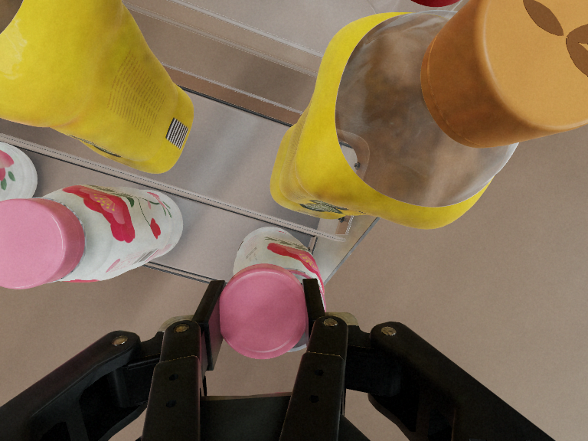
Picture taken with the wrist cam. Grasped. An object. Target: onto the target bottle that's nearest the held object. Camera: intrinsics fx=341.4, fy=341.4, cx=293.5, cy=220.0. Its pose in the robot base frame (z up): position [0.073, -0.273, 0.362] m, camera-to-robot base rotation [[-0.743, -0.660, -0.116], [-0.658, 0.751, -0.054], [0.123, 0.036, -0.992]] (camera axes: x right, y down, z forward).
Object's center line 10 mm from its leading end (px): (262, 313)
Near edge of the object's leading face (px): (253, 264)
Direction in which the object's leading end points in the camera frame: [-0.03, -0.01, 1.00]
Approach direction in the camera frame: [-0.12, -0.04, 0.99]
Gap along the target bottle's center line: 3.8 mm
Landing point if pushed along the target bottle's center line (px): (263, 304)
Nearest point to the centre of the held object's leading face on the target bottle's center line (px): (290, 319)
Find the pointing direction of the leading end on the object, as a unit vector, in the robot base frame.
[-0.09, -0.04, -1.00]
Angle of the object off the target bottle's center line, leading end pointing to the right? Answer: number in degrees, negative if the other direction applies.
+5
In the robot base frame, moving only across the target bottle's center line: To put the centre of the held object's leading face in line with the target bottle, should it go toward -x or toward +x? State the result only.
-x
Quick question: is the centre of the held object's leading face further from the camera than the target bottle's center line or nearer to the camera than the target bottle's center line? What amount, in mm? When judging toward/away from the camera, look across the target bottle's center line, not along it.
Nearer, 9.1 mm
